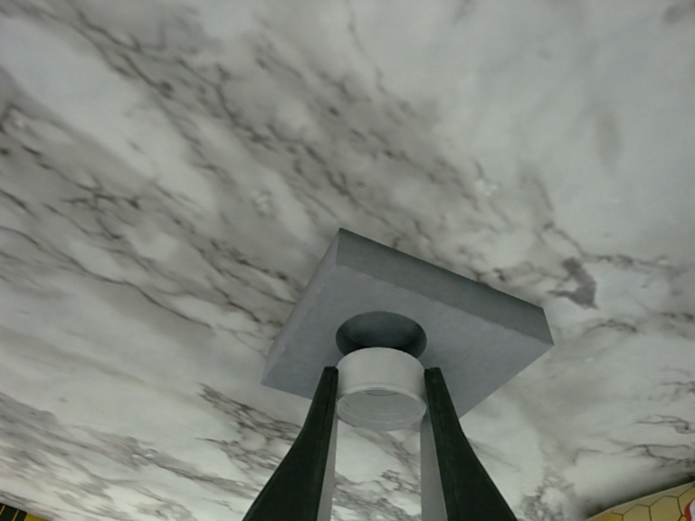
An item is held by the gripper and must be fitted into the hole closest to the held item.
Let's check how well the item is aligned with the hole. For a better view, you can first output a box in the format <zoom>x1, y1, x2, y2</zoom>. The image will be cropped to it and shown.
<zoom>270, 260, 450, 440</zoom>
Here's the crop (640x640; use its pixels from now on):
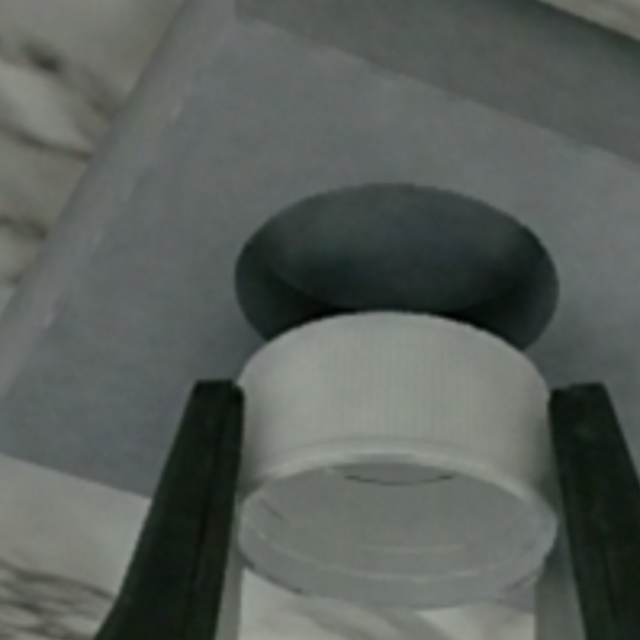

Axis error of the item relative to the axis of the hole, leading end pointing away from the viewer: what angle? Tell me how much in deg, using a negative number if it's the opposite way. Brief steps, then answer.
Leading end at x=392, y=392
10 mm back along its center line: x=390, y=488
If it were straight, that would be at x=389, y=485
The difference has a component of 3.9 px away from the viewer
At about 5.87 px/mm, that's 3.9 / 5.87 = 0.7 mm
Its back end leans asin(0.7 / 10) = 4° that way, so its leading end points toward the viewer
Answer: -4

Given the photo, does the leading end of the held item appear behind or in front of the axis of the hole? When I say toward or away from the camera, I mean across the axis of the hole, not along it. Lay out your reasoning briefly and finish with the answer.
Leading end at x=392, y=392, hole at x=395, y=291
Gap along the axis ≈ 8.9 mm
Pushed straight in, it lands at x=394, y=317
Its miss has a component of 26.5 px away from the viewer
Scale that way ≈ 6.18 px/mm
Offset = 26.5 / 6.18 = 4.3 mm
Answer: Behind
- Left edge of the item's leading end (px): x=237, y=387
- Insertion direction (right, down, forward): [0.07, -0.68, 0.73]
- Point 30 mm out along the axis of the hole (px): x=388, y=573
